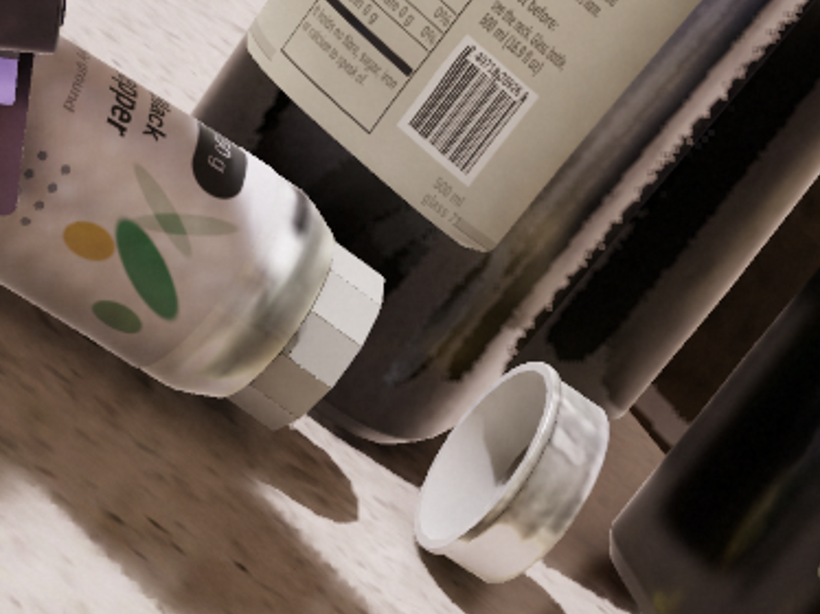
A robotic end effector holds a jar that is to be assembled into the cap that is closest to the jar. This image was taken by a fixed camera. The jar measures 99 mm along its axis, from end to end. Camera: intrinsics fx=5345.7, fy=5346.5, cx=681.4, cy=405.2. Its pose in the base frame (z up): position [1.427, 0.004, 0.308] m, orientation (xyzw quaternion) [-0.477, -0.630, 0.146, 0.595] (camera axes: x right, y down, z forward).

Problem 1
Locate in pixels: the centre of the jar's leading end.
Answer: [322, 349]
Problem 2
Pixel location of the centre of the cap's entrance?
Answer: [484, 455]
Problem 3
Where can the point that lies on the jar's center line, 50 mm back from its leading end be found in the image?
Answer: [115, 200]
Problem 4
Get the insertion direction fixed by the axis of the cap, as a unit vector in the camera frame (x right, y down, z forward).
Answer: [0.74, 0.54, 0.40]
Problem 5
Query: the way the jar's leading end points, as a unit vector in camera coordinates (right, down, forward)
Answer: [0.75, 0.55, 0.37]
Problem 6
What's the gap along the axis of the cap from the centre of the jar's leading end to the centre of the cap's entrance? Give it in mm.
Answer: 38.5 mm
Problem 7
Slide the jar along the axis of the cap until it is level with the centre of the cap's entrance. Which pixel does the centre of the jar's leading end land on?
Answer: [476, 458]
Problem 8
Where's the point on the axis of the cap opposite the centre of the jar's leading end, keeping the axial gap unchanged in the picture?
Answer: [329, 346]
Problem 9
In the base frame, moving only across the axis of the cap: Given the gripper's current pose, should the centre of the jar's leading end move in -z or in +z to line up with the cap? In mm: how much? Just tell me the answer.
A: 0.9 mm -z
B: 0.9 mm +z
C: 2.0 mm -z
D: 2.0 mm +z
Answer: D
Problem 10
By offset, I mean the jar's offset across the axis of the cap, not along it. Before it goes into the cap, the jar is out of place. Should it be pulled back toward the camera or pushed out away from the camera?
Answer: Pulled back
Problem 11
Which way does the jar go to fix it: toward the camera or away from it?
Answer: Toward the camera, 2.4 mm.
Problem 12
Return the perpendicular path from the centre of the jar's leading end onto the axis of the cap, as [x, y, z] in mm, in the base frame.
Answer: [2.0, 0.1, 2.0]
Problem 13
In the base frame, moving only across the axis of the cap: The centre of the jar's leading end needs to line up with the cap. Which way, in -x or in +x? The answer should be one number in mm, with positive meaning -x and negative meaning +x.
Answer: -2.0
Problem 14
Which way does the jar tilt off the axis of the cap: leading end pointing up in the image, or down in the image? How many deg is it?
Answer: down, 0.6°
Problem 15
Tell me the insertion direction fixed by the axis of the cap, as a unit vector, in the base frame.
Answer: [0.00, 1.00, -0.05]
